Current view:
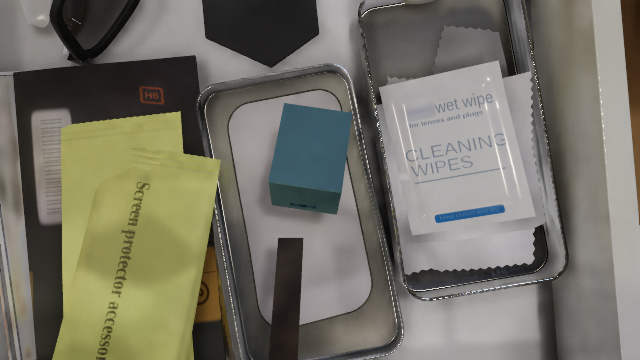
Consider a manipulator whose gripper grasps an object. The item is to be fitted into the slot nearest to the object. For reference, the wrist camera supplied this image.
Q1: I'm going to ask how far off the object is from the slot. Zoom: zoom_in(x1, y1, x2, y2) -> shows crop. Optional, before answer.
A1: zoom_in(220, 170, 390, 340)
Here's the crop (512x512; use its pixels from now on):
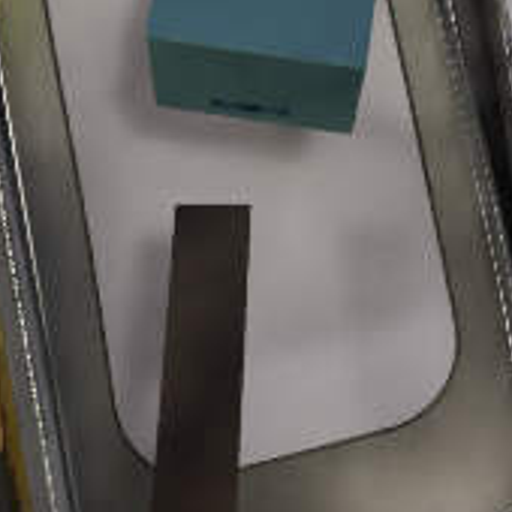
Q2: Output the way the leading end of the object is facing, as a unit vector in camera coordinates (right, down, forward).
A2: [0.03, -0.91, 0.40]
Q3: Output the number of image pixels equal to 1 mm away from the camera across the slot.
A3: 2.4
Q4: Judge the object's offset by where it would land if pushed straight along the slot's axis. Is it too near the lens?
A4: Yes
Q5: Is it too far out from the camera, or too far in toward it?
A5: Too far in toward the camera, 5.7 mm.
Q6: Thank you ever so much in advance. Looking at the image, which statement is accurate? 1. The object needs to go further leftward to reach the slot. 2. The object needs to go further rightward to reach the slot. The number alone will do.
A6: 2
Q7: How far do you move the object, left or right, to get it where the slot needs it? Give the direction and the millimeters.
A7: 3.0 mm right
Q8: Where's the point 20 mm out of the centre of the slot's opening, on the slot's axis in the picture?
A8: (229, 240)
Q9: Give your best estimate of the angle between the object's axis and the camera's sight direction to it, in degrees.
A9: 73
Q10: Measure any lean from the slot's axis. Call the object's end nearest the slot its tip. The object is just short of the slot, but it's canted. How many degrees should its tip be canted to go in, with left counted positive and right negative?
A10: -6°
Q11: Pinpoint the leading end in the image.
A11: (213, 204)
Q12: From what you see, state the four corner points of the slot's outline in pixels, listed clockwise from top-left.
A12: (211, 98), (290, 110), (290, 117), (212, 106)
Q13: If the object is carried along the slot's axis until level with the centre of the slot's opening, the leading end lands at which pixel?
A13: (233, 90)
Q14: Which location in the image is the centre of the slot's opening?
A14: (251, 108)
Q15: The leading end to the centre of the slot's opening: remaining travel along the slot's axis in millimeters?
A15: 17.0 mm
